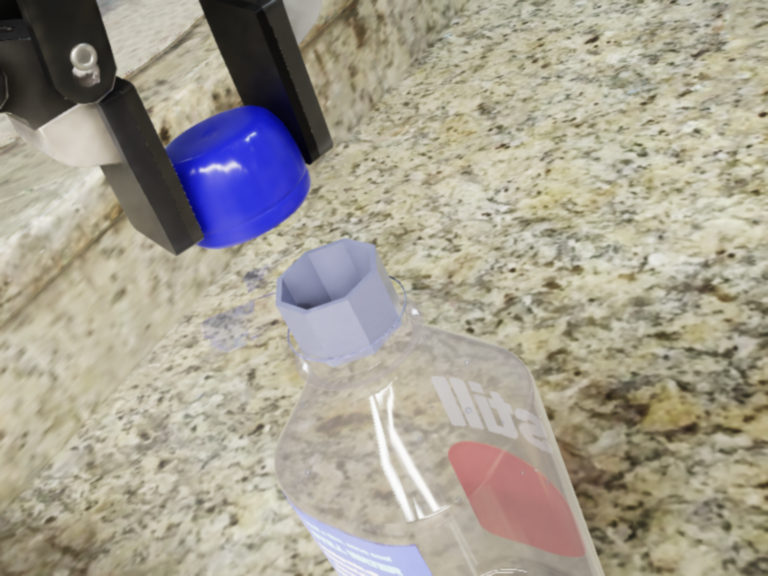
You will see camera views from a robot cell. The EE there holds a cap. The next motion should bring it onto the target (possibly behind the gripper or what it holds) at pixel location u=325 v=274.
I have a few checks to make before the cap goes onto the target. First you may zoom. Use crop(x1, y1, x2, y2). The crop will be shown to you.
crop(120, 120, 410, 410)
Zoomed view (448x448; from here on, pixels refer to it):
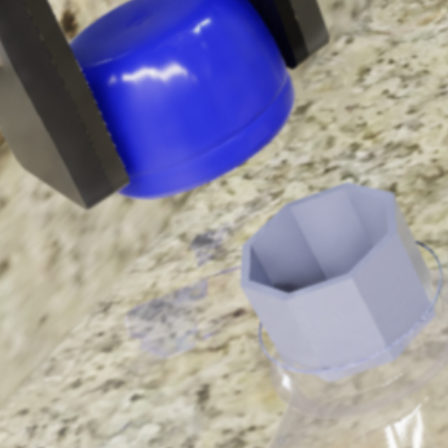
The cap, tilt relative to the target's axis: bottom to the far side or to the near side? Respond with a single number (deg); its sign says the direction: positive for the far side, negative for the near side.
-4
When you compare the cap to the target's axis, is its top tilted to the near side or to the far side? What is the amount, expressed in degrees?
Far side, 4°
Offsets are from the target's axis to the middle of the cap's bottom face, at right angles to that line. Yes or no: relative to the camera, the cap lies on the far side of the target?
Yes
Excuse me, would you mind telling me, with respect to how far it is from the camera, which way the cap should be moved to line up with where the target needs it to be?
Nearer the camera
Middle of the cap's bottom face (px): (203, 140)
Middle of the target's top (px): (317, 238)
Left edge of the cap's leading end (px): (110, 189)
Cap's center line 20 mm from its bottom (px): (139, 24)
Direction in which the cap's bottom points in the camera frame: [0.37, 0.78, 0.51]
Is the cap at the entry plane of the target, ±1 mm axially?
No
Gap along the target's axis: 1.7 cm
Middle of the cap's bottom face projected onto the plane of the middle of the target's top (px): (249, 225)
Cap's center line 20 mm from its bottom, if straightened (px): (142, 27)
